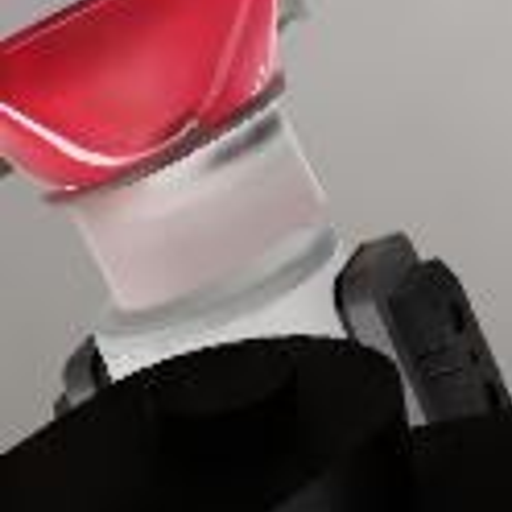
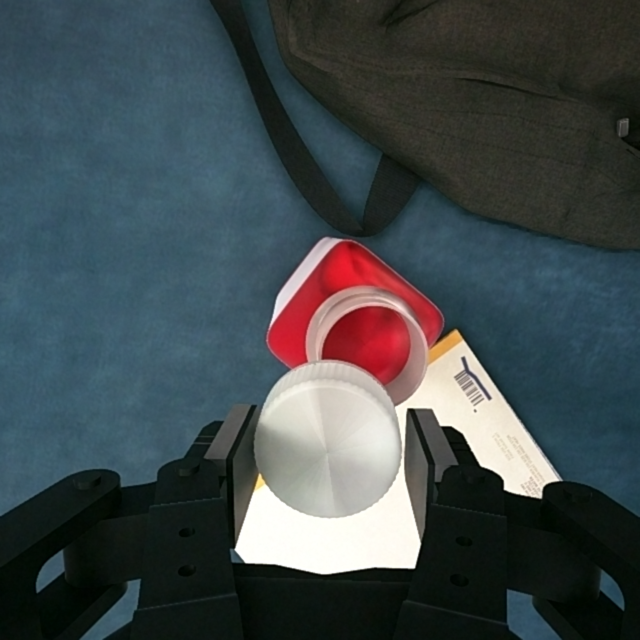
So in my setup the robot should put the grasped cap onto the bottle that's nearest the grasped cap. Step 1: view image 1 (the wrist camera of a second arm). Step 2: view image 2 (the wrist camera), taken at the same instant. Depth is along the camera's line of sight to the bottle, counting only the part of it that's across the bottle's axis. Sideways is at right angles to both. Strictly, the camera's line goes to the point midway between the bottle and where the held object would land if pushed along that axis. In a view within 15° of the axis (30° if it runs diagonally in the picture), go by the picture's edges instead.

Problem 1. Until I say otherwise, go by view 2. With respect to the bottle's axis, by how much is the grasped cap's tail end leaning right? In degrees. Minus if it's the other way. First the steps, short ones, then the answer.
Leading end at [329, 425]
10 mm back along its center line: [328, 439]
If it were straight, that would be at [332, 437]
The difference has a component of 3.8 px left
At about 3.55 px/mm, that's 3.8 / 3.55 = 1.1 mm
Its tail end leans asin(1.1 / 10) = 6° that way, so its leading end points right
Answer: -6
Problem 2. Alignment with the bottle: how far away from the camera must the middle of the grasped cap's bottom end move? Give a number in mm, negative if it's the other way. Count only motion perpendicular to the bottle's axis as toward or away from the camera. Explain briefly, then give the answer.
View 2: leading end at [329, 425], bottle at [373, 358]
View 1: leading end at [212, 271], bottle at [224, 252]
Let g be the gap along the axis, d the offset away from view 2's camera, and s the offset to the right in view 2
s ≈ -19.9 mm
In view 2 it looks 9.4 mm out along the axis: 0.27 g + 0.94 d + 0.21 s = 9.4
In view 1 it looks 1.8 mm out along the axis: 0.98 g - 0.12 d + 0.14 s = 1.8
Solving: g = 6.2 mm, d = 12.7 mm
Answer: -12.7
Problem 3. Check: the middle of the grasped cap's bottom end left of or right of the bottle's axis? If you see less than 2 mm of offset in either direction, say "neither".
left
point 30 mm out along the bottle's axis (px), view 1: [308, 413]
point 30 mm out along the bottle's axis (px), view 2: [392, 385]
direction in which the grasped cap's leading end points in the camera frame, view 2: [0.04, -0.20, 0.98]
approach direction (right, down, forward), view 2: [-0.06, -0.16, 0.99]
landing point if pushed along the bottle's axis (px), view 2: [328, 418]
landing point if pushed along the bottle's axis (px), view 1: [195, 239]
